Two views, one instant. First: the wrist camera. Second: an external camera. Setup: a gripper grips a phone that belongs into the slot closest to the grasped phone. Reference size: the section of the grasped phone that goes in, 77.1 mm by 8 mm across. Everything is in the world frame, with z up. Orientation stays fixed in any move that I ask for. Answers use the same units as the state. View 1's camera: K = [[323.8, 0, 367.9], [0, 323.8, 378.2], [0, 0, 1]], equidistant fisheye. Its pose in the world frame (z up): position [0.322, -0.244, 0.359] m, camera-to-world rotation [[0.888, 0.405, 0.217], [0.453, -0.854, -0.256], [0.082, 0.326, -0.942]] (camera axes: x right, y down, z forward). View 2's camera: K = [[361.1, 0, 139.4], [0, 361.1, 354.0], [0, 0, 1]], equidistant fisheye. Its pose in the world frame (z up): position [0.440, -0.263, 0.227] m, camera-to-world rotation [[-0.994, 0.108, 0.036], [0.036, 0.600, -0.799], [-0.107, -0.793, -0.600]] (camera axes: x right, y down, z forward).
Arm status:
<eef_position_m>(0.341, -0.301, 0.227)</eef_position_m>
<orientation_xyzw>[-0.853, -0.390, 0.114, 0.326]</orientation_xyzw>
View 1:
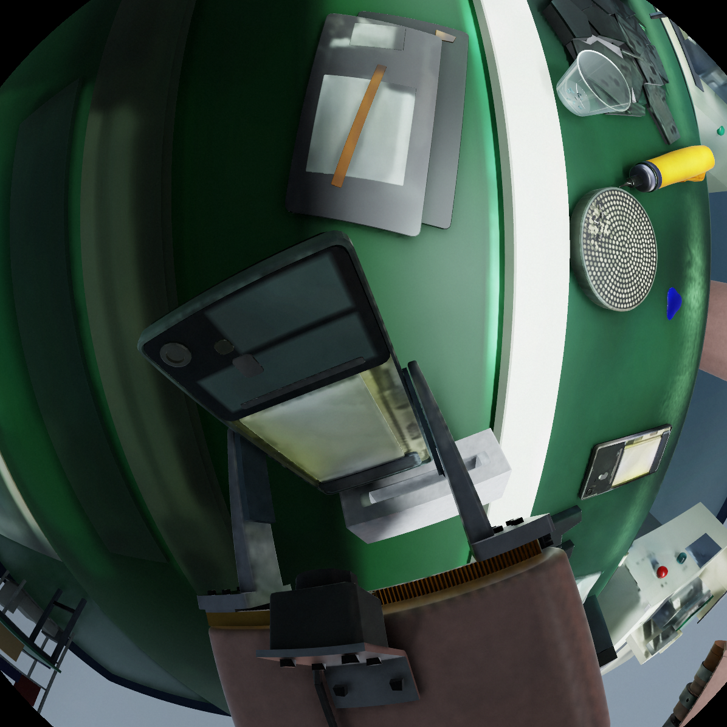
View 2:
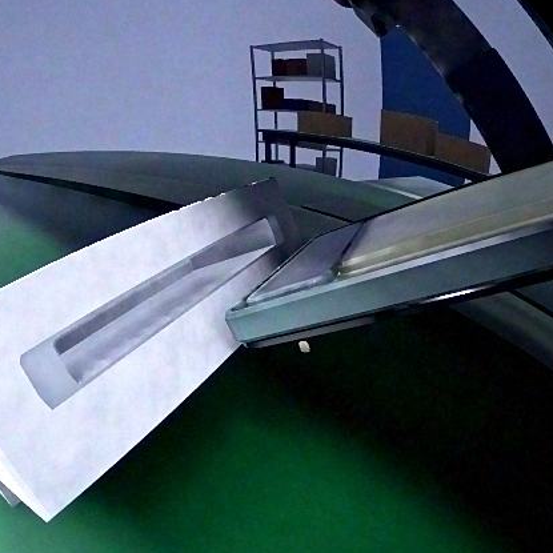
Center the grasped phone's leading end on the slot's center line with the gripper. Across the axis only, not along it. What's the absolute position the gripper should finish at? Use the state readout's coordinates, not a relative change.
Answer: (0.365, -0.285, 0.238)
